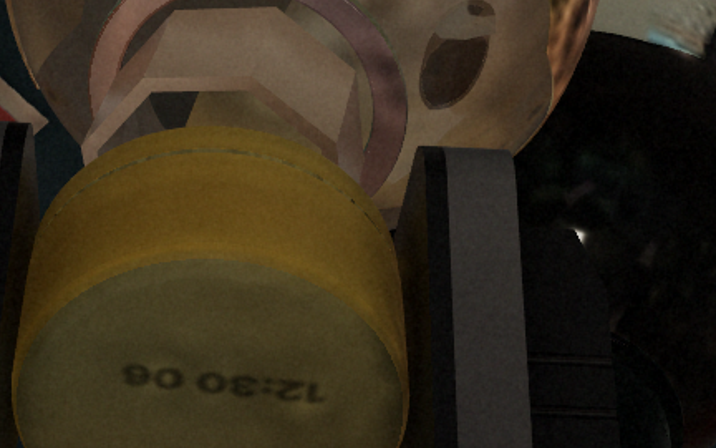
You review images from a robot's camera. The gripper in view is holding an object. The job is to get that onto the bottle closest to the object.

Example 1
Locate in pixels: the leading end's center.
[213, 277]
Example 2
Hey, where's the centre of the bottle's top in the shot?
[212, 191]
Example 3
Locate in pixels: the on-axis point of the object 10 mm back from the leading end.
[210, 355]
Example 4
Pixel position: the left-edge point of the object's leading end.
[35, 235]
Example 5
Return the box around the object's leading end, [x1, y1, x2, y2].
[31, 122, 397, 415]
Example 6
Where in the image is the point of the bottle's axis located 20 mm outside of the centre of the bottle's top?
[166, 323]
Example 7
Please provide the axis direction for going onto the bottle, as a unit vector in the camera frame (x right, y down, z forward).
[0.21, -0.54, 0.82]
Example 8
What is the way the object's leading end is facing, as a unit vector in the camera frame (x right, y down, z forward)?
[0.05, -0.57, 0.82]
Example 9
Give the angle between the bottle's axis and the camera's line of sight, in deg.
35°
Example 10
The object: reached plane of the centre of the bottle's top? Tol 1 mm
No
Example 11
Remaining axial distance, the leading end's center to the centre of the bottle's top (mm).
15 mm
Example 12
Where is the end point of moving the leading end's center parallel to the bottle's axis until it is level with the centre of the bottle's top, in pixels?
[246, 178]
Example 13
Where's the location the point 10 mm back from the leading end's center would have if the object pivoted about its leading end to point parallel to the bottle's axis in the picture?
[189, 350]
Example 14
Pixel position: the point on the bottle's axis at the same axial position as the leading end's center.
[178, 290]
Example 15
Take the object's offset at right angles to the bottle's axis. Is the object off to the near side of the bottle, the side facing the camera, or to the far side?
near
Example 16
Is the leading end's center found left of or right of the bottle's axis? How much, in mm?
Right, 2 mm
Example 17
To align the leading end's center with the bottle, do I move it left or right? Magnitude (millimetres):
Left, 2 mm
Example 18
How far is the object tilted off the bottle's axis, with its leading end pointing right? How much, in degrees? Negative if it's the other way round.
-10
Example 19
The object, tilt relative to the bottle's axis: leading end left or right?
Left
